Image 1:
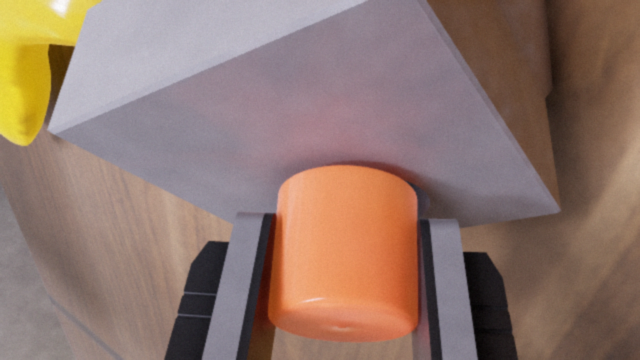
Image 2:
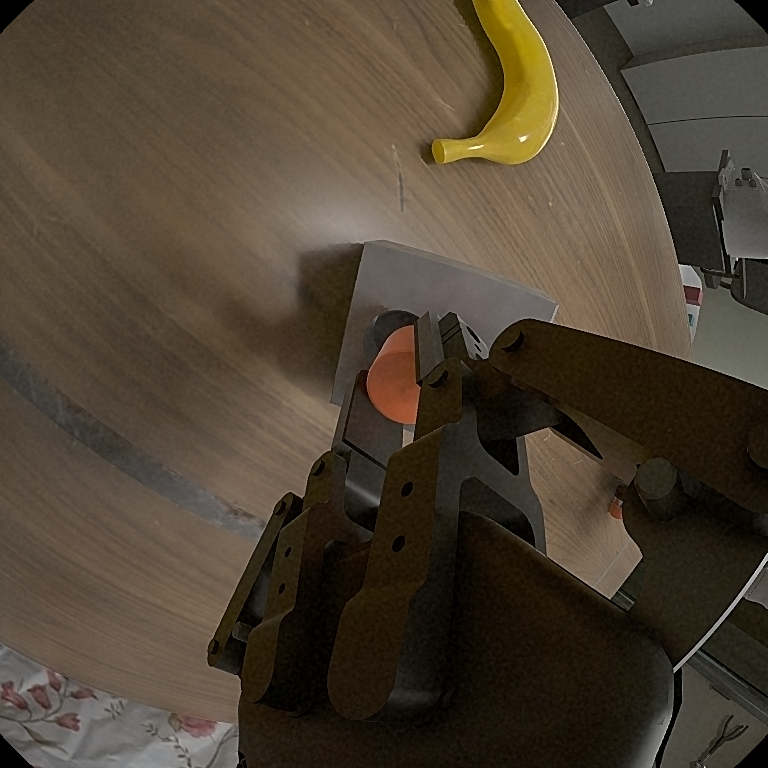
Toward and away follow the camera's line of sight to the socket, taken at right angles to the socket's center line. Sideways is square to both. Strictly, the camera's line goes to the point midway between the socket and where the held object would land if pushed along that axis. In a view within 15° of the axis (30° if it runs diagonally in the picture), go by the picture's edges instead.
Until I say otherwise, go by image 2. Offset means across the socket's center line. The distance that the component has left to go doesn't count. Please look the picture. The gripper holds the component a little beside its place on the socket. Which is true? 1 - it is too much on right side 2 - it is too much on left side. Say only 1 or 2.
1
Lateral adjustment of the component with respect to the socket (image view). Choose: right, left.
Left
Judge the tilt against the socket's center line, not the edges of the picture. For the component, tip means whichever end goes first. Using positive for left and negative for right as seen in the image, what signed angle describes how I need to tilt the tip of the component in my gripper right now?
-3°
